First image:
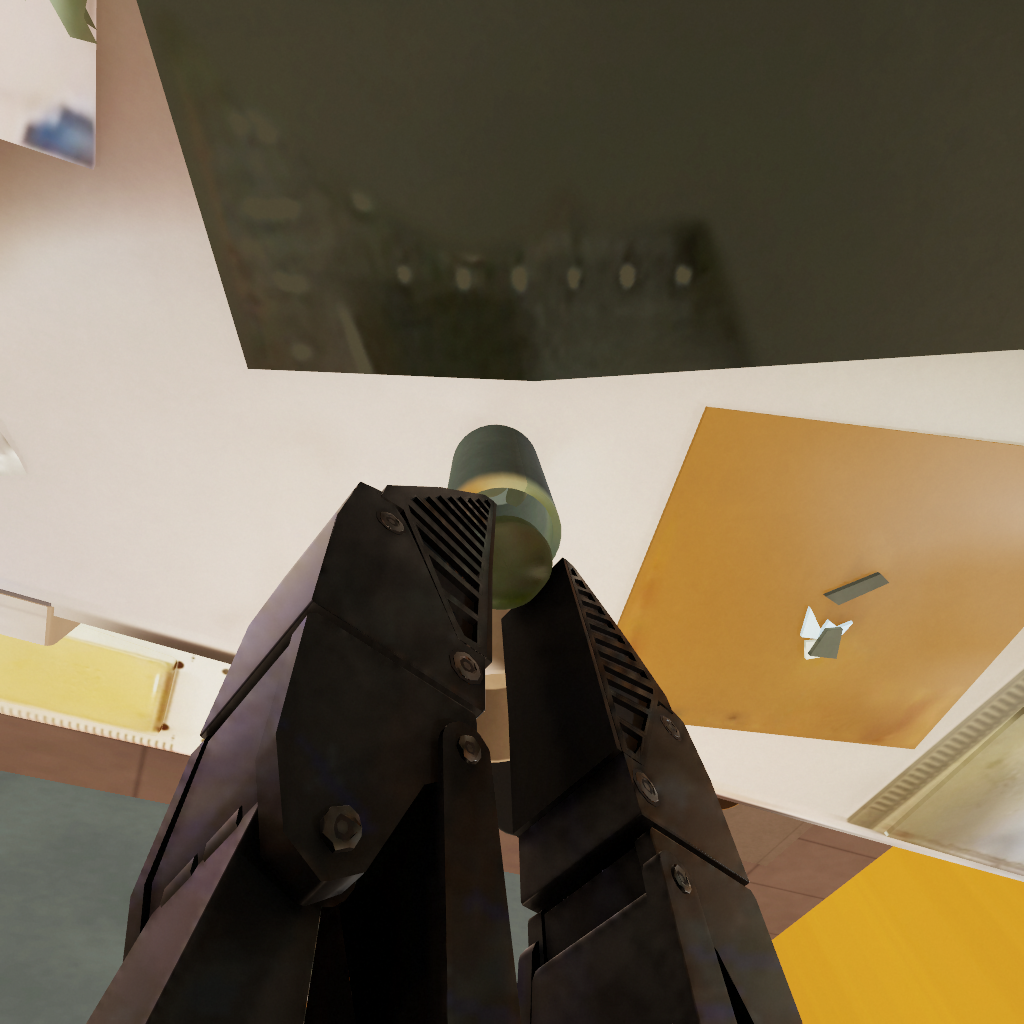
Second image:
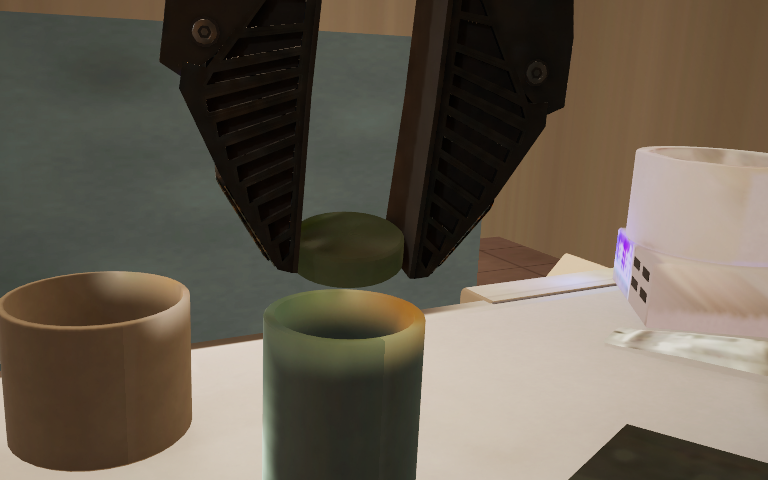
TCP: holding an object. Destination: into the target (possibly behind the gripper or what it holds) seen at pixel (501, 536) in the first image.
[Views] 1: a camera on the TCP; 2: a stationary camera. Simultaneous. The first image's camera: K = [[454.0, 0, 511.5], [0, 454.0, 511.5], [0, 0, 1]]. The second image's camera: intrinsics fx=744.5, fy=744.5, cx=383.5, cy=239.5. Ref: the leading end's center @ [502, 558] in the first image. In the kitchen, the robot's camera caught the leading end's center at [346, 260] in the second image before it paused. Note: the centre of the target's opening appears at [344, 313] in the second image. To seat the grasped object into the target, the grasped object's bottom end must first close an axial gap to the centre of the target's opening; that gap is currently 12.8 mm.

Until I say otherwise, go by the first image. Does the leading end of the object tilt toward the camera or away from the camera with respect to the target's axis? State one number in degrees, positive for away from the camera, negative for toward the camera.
6.6
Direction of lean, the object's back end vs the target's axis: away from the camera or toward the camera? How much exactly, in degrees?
6.6 deg toward
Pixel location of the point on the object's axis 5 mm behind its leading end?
[506, 565]
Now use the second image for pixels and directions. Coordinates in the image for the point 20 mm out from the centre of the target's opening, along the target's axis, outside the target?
[347, 230]
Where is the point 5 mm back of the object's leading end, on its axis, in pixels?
[347, 241]
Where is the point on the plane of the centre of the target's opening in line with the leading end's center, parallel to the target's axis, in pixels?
[344, 313]
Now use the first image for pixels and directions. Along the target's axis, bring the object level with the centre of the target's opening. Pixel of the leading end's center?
[500, 537]
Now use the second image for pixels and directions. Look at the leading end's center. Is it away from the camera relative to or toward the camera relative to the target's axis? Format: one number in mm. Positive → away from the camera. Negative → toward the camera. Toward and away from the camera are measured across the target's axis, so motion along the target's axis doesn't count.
0.2
